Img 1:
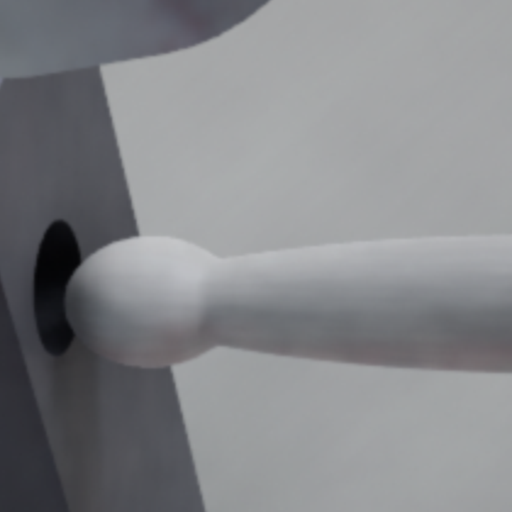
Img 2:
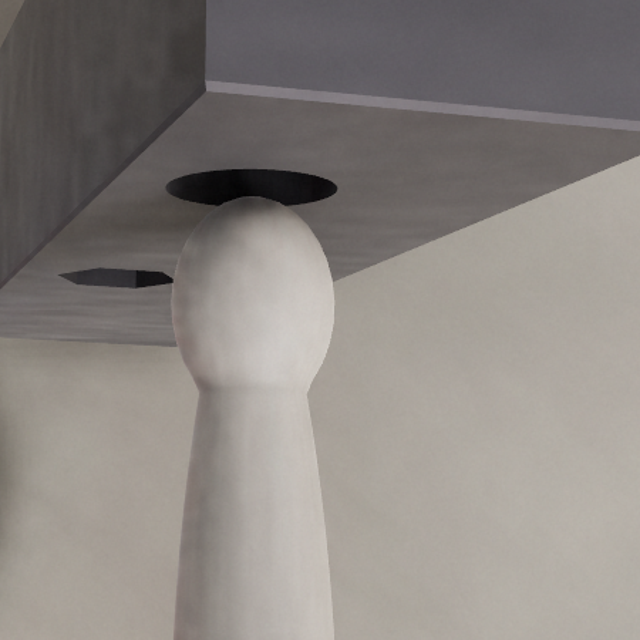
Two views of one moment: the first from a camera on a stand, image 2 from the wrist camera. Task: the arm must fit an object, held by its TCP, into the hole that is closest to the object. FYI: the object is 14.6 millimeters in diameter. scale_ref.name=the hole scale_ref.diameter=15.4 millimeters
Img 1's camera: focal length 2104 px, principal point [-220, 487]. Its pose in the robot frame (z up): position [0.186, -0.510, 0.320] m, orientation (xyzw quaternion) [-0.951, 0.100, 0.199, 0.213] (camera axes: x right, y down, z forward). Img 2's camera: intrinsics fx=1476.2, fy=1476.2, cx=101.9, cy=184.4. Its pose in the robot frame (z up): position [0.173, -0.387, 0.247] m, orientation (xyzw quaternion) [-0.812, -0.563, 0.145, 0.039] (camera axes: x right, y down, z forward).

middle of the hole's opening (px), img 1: [58, 288]
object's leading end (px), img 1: [67, 301]
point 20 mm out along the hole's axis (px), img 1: [232, 291]
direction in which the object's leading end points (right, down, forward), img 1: [-0.88, -0.05, 0.48]
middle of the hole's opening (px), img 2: [251, 189]
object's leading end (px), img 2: [252, 197]
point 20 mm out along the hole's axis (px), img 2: [249, 414]
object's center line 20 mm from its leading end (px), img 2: [252, 417]
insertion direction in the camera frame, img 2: [0.03, -0.97, 0.23]
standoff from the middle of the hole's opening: 0 mm
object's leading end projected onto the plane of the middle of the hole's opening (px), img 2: [252, 196]
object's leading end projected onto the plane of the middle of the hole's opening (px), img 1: [66, 301]
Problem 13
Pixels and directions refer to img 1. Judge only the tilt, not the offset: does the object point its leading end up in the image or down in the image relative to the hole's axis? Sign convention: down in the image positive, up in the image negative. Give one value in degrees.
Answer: 1
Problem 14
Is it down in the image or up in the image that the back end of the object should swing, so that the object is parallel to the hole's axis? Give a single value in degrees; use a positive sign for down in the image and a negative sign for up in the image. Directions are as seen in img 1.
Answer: 1
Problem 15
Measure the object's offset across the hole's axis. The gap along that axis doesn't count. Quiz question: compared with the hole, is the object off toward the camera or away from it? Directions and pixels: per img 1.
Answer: Away from it
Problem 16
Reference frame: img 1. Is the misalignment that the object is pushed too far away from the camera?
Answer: Yes
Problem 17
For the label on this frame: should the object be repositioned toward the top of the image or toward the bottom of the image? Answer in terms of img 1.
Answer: Top
